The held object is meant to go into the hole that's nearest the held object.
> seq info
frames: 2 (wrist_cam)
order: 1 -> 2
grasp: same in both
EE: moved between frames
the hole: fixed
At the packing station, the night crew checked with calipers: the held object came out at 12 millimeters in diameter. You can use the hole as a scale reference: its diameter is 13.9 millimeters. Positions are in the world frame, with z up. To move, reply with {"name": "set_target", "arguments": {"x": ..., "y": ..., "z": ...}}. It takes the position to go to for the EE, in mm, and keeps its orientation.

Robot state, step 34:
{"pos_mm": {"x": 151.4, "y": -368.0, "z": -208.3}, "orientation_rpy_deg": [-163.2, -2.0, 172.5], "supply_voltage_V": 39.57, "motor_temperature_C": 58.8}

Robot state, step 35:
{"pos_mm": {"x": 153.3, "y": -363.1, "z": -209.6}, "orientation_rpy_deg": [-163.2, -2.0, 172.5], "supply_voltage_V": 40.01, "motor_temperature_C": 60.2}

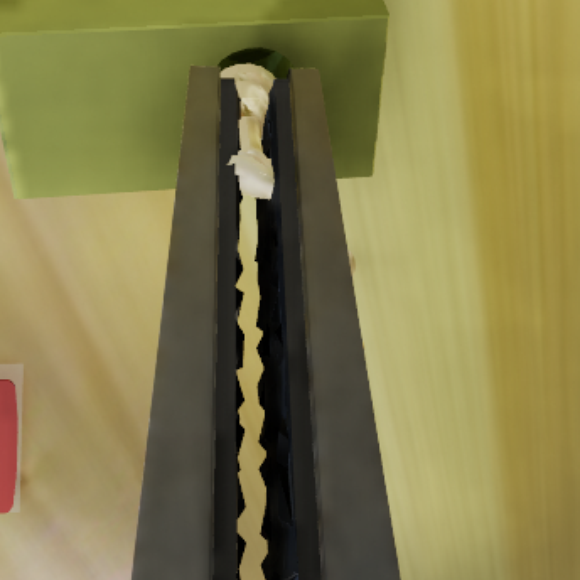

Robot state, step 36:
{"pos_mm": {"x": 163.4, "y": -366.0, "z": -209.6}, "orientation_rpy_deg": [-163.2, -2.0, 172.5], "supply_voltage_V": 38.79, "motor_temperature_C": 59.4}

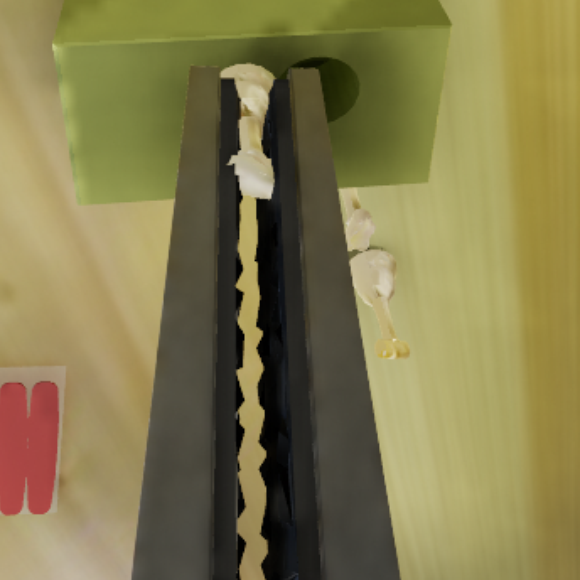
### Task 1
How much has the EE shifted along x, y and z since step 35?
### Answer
{"x": 10.1, "y": -2.9, "z": 0.0}
